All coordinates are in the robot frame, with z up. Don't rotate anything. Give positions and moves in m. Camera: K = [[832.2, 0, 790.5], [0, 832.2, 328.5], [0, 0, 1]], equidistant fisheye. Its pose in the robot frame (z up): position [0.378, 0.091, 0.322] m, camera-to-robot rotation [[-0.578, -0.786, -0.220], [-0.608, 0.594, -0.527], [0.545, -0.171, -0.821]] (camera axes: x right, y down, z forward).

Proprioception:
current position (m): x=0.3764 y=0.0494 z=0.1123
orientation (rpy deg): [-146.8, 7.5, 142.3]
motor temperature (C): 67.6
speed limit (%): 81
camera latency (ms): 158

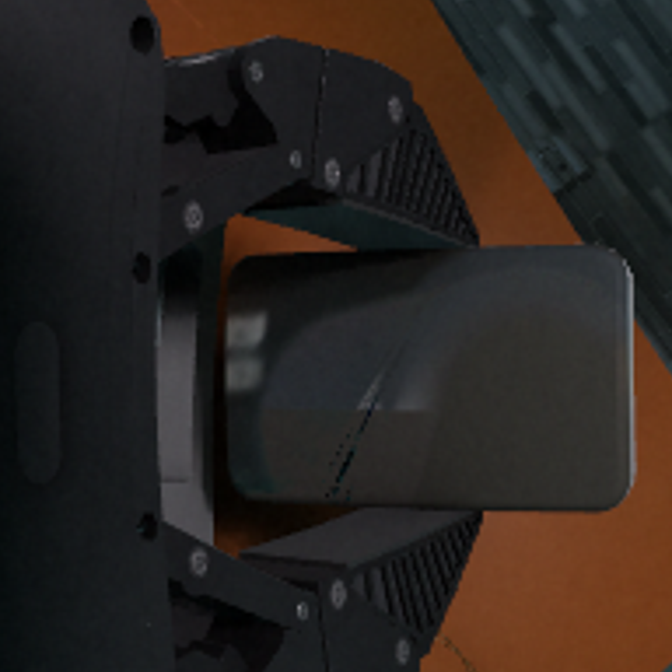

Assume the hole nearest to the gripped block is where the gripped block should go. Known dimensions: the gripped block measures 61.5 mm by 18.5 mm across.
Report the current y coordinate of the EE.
0.0494
